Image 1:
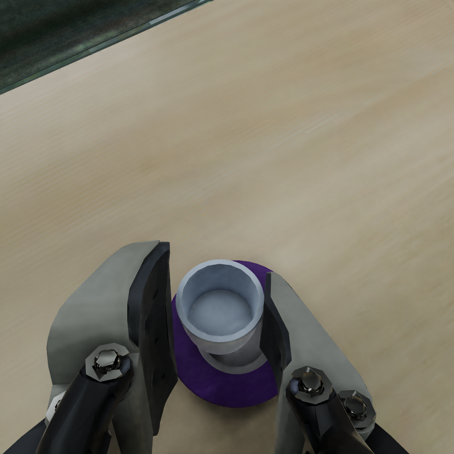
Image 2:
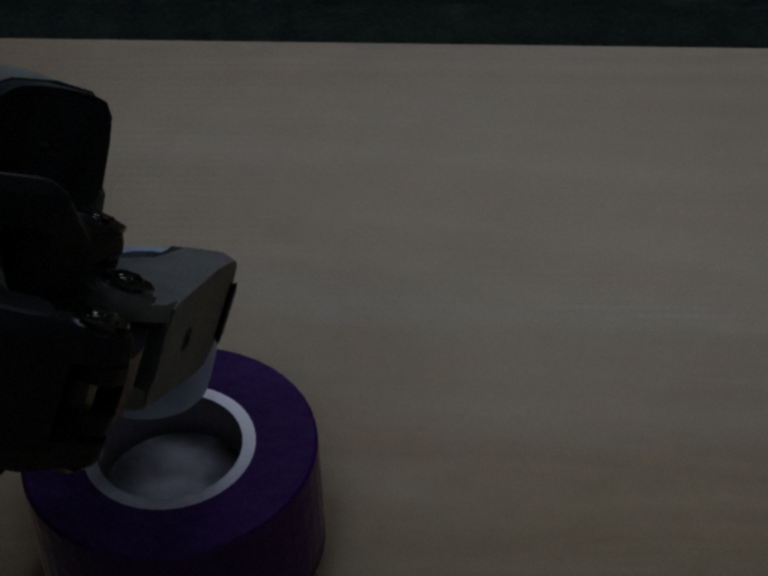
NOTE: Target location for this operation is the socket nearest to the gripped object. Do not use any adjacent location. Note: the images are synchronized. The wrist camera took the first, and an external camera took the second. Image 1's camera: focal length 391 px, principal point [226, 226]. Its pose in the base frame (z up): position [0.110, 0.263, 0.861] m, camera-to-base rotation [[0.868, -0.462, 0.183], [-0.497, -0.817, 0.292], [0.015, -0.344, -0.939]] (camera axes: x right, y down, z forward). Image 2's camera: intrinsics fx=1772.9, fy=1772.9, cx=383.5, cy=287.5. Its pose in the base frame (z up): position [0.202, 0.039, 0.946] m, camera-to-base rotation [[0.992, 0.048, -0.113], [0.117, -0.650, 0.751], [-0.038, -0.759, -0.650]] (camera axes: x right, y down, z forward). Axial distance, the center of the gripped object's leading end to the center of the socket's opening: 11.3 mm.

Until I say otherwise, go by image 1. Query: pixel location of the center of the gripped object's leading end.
[220, 322]
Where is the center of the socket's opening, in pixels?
[236, 329]
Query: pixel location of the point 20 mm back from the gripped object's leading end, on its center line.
[220, 301]
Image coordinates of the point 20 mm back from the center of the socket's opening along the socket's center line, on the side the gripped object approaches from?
[238, 323]
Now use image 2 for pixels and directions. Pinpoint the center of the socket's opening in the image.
[169, 445]
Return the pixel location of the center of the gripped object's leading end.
[143, 385]
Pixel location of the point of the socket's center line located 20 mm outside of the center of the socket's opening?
[157, 370]
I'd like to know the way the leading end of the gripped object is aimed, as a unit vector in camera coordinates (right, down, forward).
[-0.10, 0.86, 0.50]
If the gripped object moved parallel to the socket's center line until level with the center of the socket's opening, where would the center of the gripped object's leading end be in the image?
[150, 427]
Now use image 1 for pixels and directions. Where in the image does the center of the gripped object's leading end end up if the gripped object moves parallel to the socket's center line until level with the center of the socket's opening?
[220, 325]
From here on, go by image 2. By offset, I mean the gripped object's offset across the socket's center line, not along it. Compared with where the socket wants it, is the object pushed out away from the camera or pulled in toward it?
Pushed out
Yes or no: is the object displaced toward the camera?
No
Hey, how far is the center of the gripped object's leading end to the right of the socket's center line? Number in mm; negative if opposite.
-3.1
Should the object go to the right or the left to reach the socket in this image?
The right
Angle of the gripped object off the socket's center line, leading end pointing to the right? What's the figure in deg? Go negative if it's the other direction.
-10
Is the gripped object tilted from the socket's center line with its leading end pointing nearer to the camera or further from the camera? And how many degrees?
nearer, 9°
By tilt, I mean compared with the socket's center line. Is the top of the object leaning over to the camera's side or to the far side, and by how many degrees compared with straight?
To the far side, 9 degrees.
